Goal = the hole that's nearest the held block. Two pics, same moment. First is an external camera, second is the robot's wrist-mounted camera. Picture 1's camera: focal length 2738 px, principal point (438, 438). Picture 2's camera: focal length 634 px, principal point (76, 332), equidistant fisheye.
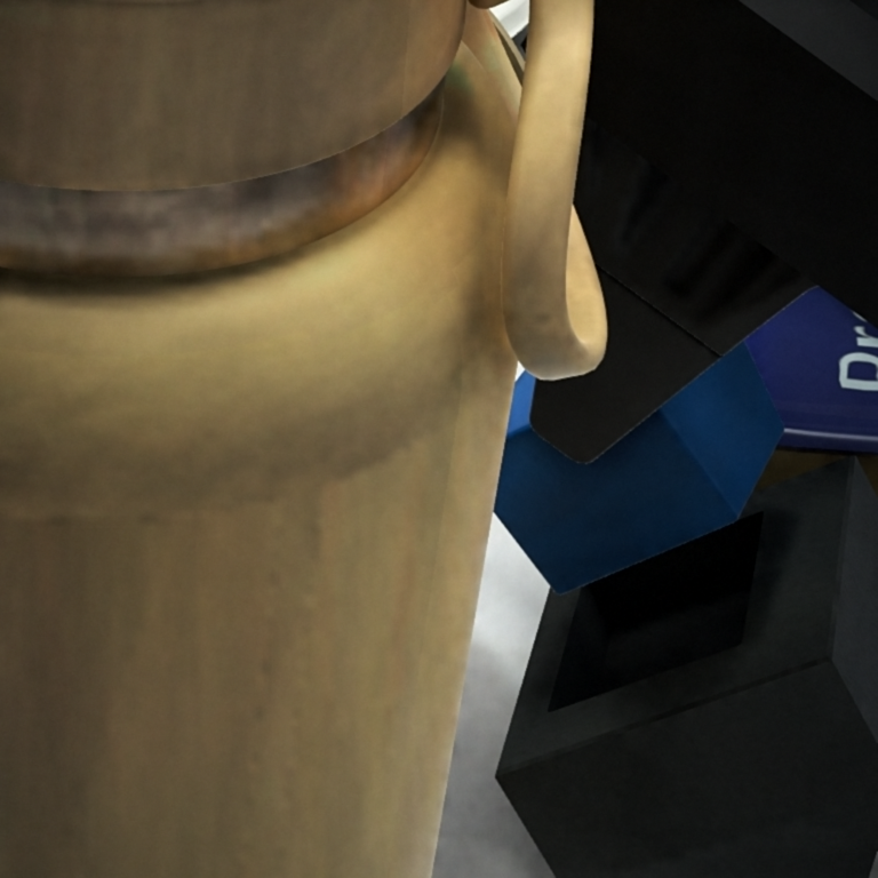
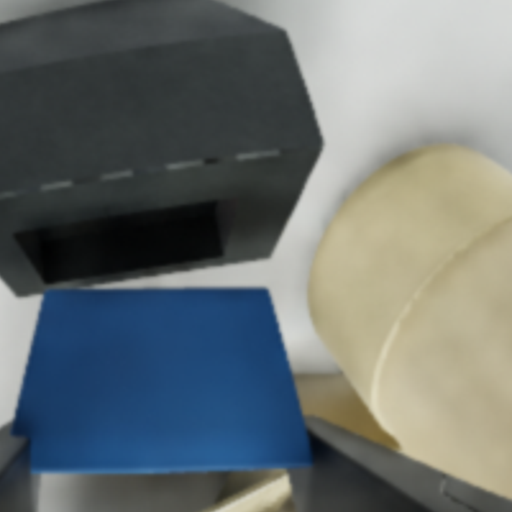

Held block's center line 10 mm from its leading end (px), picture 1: (643, 459)
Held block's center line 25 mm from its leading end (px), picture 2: (153, 444)
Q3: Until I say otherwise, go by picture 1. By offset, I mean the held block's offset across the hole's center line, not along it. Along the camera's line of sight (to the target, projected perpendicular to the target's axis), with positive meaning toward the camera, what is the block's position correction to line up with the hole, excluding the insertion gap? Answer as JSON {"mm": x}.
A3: {"mm": -5.8}
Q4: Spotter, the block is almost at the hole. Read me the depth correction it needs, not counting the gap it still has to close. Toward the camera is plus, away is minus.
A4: -5.8 mm
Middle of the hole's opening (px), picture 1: (658, 609)
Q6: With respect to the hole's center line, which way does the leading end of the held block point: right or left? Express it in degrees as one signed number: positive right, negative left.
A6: 0.9
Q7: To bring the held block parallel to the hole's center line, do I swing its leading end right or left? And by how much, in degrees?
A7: Left, 0.9 degrees
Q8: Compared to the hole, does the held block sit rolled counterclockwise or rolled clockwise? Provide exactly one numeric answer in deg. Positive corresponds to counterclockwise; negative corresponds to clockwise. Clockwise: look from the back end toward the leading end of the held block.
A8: -4.4
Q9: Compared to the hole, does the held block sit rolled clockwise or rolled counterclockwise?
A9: Clockwise
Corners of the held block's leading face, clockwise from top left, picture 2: (41, 288), (271, 286), (232, 319), (58, 321)
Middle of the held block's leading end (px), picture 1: (674, 512)
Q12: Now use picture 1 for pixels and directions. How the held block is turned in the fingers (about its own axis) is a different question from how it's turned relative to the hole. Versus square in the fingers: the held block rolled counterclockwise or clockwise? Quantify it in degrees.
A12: Counterclockwise, 0.3 degrees
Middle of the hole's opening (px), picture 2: (130, 245)
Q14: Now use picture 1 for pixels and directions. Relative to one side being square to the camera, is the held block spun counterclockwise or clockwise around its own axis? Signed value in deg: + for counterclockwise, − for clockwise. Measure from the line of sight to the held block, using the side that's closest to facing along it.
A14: -24.4
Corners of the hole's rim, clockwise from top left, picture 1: (583, 577), (764, 510), (741, 644), (546, 713)
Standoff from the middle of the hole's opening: 16.1 mm
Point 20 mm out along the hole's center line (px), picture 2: (145, 340)
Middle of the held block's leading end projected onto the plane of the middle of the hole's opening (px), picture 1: (718, 593)
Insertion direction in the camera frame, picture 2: [-0.13, -0.97, 0.22]
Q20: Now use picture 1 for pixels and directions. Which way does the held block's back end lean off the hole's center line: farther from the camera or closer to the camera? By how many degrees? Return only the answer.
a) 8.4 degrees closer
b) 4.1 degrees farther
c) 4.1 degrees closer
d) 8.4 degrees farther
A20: d
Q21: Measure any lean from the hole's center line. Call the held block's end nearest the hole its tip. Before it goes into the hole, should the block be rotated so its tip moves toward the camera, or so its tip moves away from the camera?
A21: It should be rotated so its tip moves away from the camera.
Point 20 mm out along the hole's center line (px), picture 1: (602, 510)
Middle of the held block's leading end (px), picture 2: (151, 306)
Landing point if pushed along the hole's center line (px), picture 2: (137, 224)
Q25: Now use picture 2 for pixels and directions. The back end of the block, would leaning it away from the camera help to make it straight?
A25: No
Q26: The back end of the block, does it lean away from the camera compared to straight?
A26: Yes
